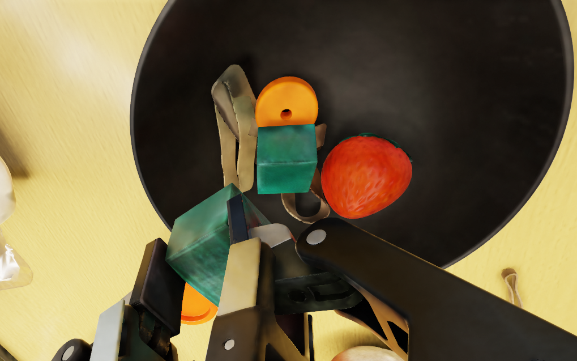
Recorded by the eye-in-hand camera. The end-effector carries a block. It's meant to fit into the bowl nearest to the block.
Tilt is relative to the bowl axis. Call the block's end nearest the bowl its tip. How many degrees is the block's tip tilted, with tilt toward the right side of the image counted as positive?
-7°
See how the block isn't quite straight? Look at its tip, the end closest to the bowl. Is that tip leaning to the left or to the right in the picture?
Left
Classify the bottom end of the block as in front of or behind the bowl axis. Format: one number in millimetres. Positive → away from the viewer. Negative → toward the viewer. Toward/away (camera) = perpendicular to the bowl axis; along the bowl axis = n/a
30.9
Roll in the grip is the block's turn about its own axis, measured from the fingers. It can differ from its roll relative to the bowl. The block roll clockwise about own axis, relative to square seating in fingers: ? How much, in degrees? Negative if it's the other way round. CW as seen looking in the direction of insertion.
-9
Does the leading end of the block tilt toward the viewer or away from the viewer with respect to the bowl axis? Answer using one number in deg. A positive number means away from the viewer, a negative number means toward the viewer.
0
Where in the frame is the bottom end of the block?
(228, 226)
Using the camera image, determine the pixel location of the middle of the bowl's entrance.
(314, 167)
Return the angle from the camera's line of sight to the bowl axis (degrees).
28°
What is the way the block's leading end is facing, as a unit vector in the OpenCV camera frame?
[0.08, -0.63, 0.78]
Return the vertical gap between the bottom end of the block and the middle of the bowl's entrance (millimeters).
10.5 mm
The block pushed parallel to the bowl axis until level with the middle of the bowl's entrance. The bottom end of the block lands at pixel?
(232, 214)
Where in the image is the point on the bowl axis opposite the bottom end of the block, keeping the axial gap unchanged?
(314, 179)
